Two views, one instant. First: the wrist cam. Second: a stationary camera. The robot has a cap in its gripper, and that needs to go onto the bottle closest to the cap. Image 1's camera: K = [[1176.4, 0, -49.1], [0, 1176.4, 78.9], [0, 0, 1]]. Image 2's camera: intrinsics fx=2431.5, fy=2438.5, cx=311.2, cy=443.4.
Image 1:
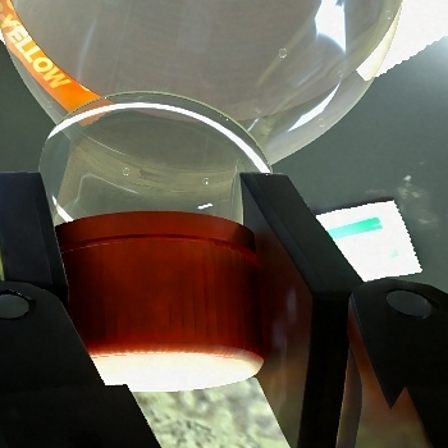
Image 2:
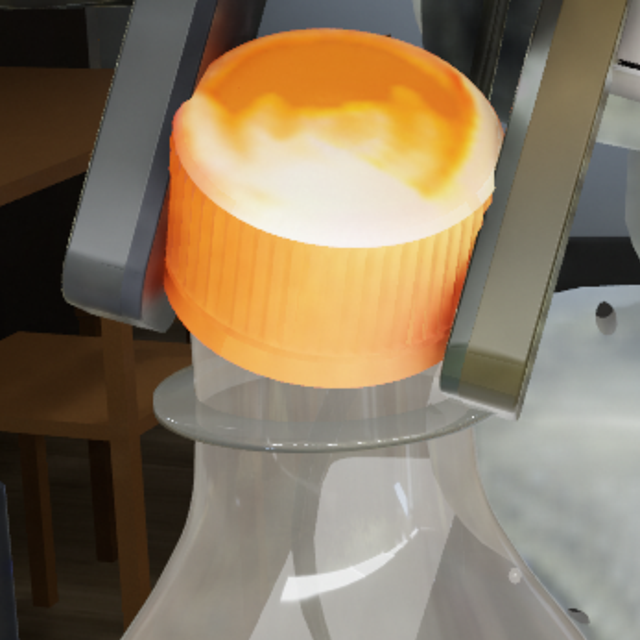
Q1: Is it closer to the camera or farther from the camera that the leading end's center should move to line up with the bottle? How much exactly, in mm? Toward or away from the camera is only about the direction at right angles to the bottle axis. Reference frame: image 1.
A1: closer, 0.4 mm
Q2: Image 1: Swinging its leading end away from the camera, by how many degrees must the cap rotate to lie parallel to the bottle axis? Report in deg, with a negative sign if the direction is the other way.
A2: 27.6
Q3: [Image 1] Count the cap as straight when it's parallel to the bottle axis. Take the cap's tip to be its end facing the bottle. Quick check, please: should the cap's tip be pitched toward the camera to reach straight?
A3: No
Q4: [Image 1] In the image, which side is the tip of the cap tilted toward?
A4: Left
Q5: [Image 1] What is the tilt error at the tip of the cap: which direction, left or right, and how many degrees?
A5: Left, 12.5°
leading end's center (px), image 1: (142, 245)
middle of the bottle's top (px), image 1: (153, 191)
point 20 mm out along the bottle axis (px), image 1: (134, 296)
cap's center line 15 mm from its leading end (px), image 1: (149, 358)
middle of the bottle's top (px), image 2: (332, 381)
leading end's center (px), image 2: (325, 270)
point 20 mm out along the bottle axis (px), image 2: (322, 164)
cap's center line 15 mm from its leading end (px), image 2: (339, 141)
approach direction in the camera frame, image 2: [0.05, 0.95, 0.30]
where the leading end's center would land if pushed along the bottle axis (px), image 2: (330, 382)
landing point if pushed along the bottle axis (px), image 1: (152, 193)
